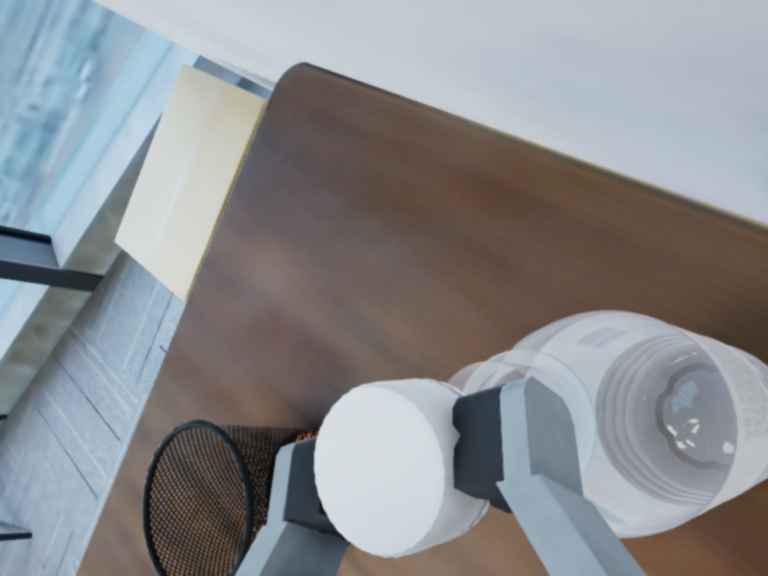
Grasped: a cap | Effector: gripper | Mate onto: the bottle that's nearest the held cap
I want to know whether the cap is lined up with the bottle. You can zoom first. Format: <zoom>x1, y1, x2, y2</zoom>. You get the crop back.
<zoom>250, 206, 620, 576</zoom>
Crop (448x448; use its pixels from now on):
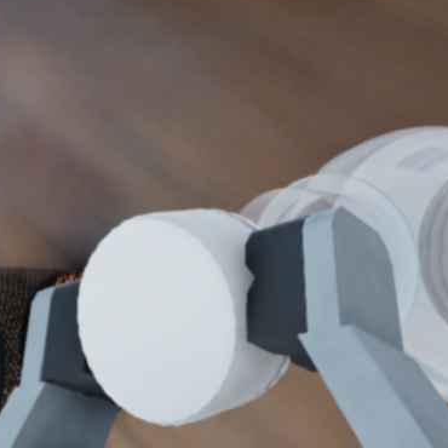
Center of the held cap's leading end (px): (216, 304)
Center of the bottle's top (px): (326, 264)
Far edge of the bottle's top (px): (249, 271)
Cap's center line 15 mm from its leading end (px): (162, 316)
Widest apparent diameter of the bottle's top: 186 px
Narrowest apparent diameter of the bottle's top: 165 px
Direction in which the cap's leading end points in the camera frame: [0.59, 0.09, 0.80]
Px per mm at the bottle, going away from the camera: 5.0
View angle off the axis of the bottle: 26°
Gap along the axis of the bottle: 22.8 mm
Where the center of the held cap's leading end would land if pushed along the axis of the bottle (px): (285, 297)
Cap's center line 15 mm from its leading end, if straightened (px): (160, 310)
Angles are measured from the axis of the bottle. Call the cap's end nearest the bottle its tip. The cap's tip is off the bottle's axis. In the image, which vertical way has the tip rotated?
Up
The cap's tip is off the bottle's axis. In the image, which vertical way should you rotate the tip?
Down
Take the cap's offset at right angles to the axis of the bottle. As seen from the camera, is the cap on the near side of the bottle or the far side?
far
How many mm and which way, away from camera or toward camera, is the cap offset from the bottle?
9.2 mm away from the camera.
